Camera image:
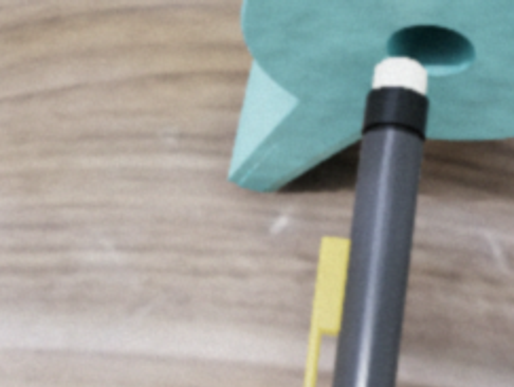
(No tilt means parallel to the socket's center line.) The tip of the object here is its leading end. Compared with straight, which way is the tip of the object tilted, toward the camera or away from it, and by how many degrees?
Toward the camera, 6°
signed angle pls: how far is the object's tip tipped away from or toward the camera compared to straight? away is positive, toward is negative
-6°
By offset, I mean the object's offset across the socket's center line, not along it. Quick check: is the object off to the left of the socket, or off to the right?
It's off to the left.
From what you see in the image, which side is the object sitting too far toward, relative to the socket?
The left
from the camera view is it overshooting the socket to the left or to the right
to the left
